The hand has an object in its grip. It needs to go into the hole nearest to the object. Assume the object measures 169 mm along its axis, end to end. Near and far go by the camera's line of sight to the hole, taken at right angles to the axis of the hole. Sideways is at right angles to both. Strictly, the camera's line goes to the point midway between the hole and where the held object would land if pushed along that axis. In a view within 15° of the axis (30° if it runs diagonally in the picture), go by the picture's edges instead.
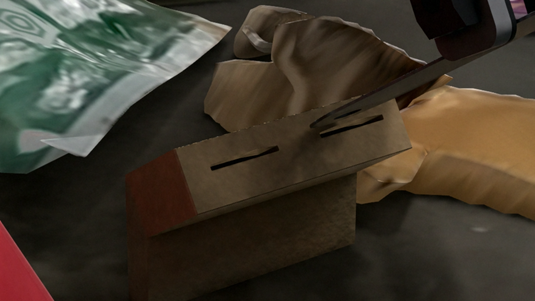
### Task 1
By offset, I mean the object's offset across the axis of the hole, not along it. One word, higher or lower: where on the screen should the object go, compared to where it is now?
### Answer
lower

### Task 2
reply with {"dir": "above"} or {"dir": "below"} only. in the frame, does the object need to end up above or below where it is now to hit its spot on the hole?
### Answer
{"dir": "below"}

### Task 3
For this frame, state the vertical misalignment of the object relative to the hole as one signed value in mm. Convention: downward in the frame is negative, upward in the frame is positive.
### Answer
+3.7 mm

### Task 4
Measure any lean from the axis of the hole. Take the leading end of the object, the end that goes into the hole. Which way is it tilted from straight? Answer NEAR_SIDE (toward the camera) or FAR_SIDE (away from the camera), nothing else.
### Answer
NEAR_SIDE

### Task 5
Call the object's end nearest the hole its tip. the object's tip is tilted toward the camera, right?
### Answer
yes

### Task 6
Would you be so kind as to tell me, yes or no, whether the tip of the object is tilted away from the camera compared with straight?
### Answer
No

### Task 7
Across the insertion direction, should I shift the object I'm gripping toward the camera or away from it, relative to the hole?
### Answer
I should shift it away from the camera.

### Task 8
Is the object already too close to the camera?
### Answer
Yes
